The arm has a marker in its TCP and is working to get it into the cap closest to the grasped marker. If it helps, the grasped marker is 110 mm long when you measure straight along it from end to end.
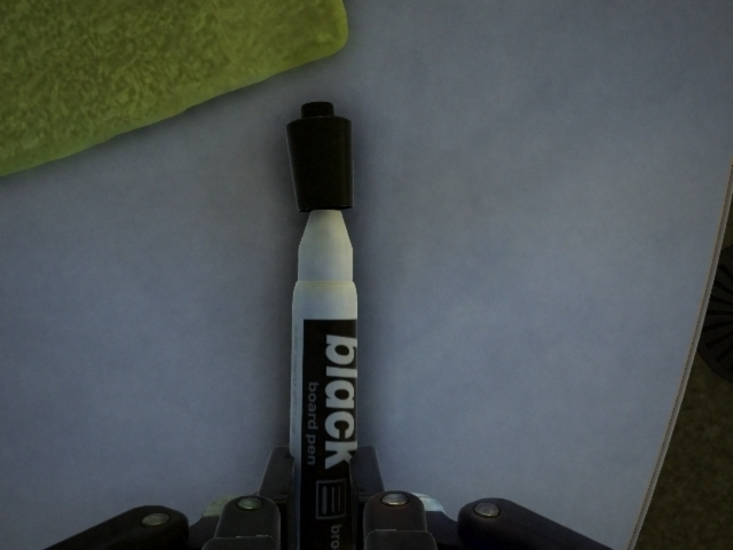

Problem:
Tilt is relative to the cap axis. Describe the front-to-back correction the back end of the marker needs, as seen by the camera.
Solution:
Leaning away from the camera

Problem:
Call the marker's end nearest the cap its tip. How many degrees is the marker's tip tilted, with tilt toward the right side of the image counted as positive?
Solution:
5°
